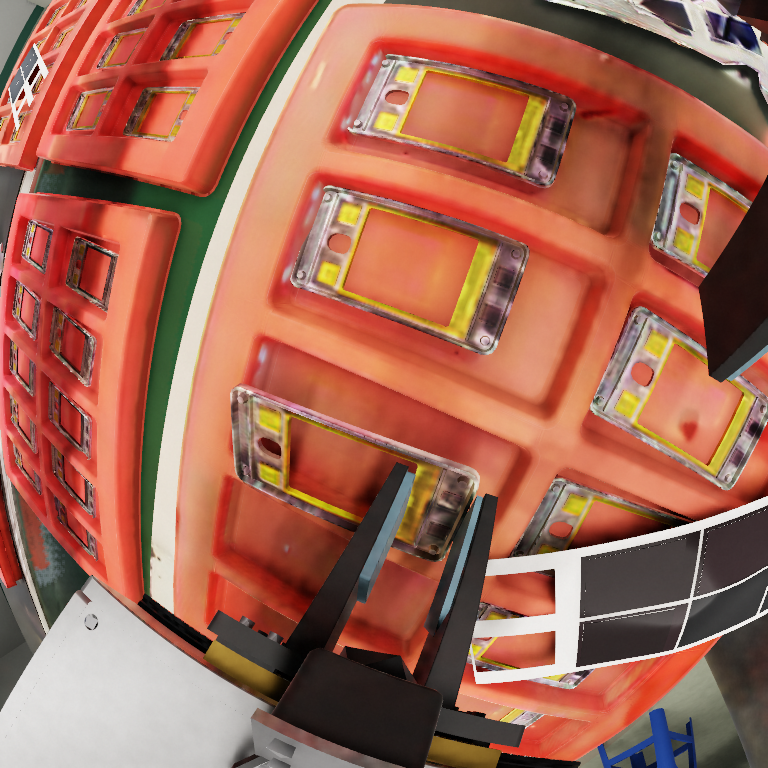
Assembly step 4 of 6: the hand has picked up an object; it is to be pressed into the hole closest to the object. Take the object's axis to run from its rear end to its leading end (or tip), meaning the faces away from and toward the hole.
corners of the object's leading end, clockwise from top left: (236, 378), (485, 469), (443, 556), (241, 472)
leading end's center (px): (340, 473)
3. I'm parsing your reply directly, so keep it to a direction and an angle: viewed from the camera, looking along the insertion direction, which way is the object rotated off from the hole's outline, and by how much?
counterclockwise 5°
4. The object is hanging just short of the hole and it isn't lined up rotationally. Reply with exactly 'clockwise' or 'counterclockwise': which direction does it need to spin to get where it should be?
clockwise
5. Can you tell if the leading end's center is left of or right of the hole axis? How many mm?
left, 2.8 mm
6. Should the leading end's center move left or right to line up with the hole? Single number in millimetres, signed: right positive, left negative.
2.8
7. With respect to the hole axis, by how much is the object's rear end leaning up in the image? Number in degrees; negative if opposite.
-15
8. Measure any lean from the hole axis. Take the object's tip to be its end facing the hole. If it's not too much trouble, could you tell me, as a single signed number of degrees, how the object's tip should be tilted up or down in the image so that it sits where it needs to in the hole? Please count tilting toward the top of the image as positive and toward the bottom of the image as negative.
-15°
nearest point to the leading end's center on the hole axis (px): (348, 475)
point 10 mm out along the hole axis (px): (356, 466)
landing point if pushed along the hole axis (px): (357, 456)
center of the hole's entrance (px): (364, 457)
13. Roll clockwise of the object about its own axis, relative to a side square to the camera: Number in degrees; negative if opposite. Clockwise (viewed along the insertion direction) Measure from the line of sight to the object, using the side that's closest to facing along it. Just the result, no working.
-19
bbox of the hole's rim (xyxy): [229, 330, 539, 573]
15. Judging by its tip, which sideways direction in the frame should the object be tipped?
Left
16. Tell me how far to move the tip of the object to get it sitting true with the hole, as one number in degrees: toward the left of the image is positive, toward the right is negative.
5°
